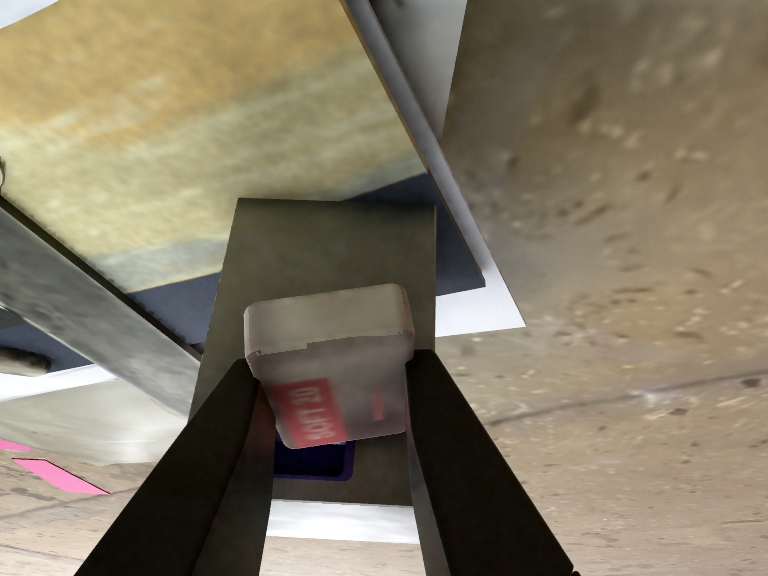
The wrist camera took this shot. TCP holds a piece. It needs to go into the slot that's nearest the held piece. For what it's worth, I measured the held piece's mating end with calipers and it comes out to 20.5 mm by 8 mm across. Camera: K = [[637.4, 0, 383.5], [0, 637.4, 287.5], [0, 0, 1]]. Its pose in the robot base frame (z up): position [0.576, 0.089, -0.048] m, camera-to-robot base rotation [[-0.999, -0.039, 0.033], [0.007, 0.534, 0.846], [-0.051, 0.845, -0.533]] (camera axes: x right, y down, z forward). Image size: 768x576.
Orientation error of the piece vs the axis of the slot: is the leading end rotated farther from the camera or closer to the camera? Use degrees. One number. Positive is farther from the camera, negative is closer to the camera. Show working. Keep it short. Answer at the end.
Leading end at x=345, y=419
30 mm back along its center line: x=328, y=323
If it were straight, that would be at x=331, y=332
The difference has a component of 10.3 px farther from the camera
At about 7.1 px/mm, that's 10.3 / 7.1 = 1.5 mm
Its back end leans asin(1.5 / 30) = 3° that way, so its leading end points closer to the camera
Answer: -3
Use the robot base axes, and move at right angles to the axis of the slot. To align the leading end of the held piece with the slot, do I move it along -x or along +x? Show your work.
Move right ≈ -11.3 mm, along [-0.93, 0.00, -0.37]
Move farther from the camera ≈ 1.4 mm, along [0.37, 0.00, -0.93]
x: -11.3 × -0.93 + 1.4 × 0.37 = 11.0 mm
Answer: +x
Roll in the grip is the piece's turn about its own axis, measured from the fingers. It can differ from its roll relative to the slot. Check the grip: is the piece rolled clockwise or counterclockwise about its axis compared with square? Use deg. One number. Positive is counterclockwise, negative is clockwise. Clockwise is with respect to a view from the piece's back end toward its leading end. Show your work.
Across its leading end, its midline runs from x=284, y=429 to x=406, y=410
Square in the fingers, that would run from x=284, y=422 to x=407, y=417
So it's rolled about 6° counterclockwise
Answer: 6
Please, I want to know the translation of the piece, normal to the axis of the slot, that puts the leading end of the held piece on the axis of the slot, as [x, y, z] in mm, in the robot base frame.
[11.0, 0.0, 2.9]
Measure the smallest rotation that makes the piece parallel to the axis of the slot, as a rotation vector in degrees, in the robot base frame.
[-3, 0, -1]
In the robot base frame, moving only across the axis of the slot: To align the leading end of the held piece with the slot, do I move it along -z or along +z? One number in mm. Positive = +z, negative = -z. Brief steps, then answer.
Move right ≈ -11.3 mm, along [-0.93, 0.00, -0.37]
Move farther from the camera ≈ 1.4 mm, along [0.37, 0.00, -0.93]
z: -11.3 × -0.37 + 1.4 × -0.93 = 2.9 mm
Answer: 2.9
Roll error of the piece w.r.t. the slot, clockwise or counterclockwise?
counterclockwise
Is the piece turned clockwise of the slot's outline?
No.
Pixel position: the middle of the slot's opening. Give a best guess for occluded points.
x=282, y=447
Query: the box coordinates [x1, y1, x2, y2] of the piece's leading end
[282, 388, 410, 452]
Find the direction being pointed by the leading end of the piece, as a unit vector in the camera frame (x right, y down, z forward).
[0.02, 0.57, 0.82]
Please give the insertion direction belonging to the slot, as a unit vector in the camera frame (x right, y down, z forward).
[0.01, 0.53, 0.85]
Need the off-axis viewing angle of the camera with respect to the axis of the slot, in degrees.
20°
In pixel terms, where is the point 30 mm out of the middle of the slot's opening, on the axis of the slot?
x=249, y=373
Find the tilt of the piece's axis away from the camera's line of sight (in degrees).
24°
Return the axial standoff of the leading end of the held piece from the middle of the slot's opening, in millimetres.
6.9 mm
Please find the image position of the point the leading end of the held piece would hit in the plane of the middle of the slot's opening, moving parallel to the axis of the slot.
x=348, y=434
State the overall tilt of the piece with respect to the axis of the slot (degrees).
3°
